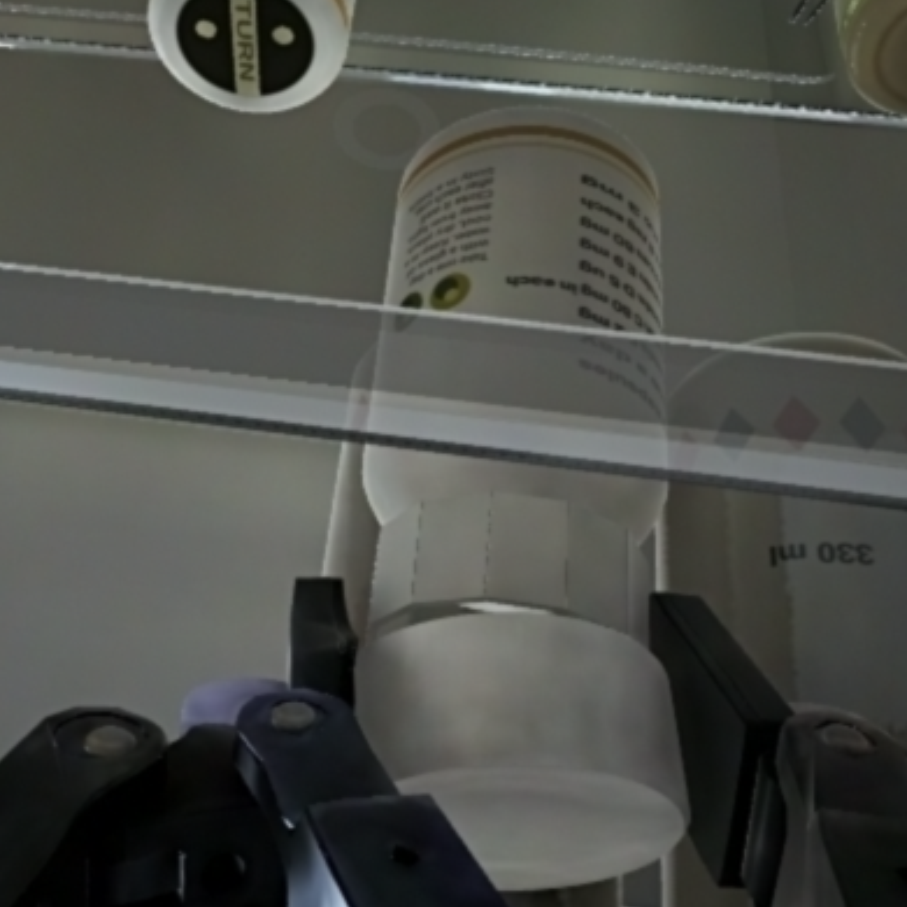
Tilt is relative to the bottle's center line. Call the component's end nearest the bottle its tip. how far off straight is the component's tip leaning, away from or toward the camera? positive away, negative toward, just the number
+6°

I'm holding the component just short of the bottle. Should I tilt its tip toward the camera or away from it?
Toward the camera.

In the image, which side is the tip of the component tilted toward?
Left
